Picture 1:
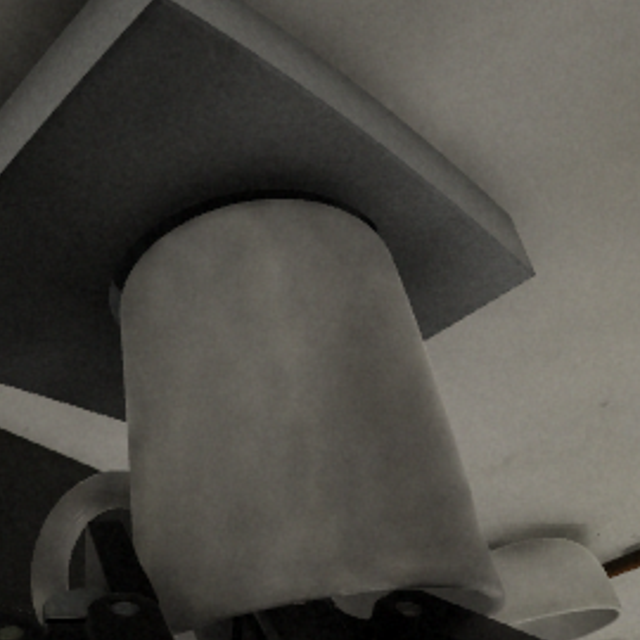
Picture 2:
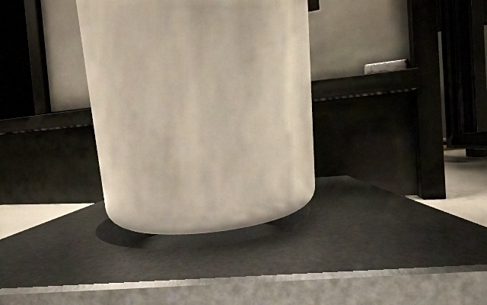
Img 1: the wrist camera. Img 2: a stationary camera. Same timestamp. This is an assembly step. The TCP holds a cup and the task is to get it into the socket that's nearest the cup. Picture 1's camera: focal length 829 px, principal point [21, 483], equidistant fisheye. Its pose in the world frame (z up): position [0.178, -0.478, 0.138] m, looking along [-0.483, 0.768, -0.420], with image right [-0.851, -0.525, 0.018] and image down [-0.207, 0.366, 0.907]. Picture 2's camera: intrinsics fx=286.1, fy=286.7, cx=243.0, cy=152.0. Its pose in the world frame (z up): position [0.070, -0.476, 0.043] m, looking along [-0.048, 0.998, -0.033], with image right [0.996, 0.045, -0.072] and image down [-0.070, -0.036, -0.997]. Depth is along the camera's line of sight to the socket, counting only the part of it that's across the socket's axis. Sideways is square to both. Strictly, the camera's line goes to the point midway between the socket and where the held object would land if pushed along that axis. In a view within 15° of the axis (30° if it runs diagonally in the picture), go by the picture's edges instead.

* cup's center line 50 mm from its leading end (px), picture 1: [296, 485]

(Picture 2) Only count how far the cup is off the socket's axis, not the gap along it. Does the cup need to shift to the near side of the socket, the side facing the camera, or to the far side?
far

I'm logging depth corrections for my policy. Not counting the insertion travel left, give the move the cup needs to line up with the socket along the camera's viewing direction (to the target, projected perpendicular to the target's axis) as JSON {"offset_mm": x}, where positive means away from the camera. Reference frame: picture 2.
{"offset_mm": 4.4}
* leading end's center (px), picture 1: [255, 284]

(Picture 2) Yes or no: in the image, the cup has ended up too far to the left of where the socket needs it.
No

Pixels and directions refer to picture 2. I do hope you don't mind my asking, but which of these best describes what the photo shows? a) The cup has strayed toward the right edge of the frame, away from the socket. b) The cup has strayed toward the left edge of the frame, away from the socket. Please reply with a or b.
a
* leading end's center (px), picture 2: [215, 206]

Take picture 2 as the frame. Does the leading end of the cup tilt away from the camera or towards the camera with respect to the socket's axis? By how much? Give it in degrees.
0 deg
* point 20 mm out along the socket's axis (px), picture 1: [266, 361]

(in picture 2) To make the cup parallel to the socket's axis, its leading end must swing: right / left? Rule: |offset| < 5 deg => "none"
none
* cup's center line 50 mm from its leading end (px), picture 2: [201, 50]
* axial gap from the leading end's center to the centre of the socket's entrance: 2.2 mm
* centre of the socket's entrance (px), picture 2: [207, 211]
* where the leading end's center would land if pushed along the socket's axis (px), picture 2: [216, 213]
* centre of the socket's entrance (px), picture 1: [252, 290]
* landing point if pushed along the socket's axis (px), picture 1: [253, 276]
